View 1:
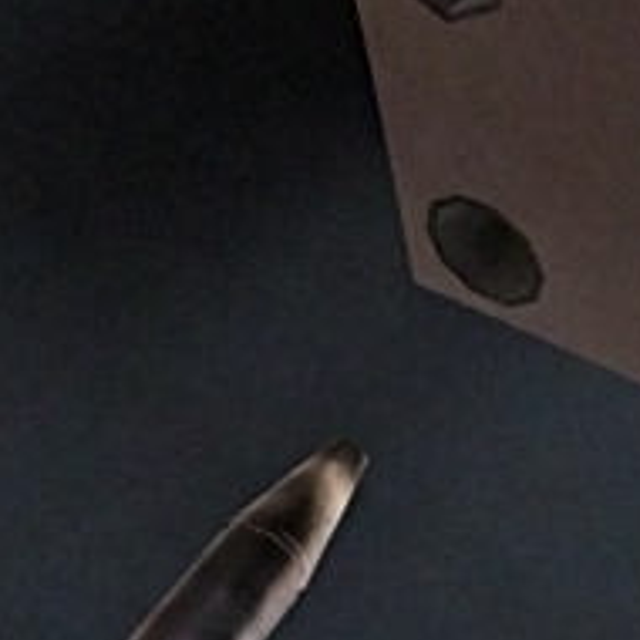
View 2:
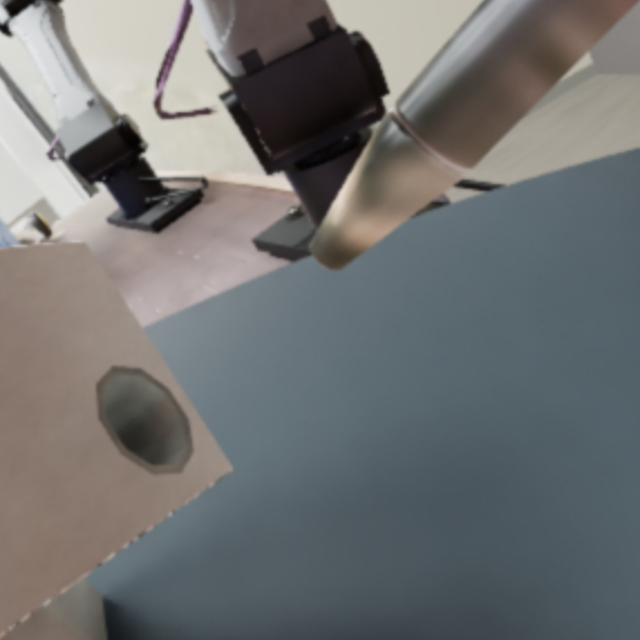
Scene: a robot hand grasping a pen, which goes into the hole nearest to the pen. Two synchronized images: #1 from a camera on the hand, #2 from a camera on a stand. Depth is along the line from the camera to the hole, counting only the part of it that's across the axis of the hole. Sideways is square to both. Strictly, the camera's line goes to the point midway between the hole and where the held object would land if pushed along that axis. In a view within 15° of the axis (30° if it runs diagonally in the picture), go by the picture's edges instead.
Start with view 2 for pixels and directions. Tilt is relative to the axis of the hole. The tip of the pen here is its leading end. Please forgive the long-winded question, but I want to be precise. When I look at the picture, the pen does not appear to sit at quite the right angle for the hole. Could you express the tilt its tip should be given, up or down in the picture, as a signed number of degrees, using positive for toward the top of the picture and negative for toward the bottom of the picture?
+11.2°
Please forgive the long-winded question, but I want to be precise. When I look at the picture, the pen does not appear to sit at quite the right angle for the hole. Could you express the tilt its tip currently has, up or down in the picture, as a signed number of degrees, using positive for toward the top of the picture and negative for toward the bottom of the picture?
-11.2°
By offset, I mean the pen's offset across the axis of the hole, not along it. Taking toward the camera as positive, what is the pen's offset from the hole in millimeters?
-2.2 mm
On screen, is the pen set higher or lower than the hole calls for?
higher
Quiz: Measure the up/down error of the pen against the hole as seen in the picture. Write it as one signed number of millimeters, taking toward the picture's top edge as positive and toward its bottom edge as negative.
+2.6 mm
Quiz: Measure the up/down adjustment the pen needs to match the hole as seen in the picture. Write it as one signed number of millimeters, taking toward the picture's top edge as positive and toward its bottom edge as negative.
-2.6 mm
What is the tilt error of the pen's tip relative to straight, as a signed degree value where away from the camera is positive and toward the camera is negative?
+10.8°
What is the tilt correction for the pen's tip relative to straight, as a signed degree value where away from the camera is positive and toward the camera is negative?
-10.8°
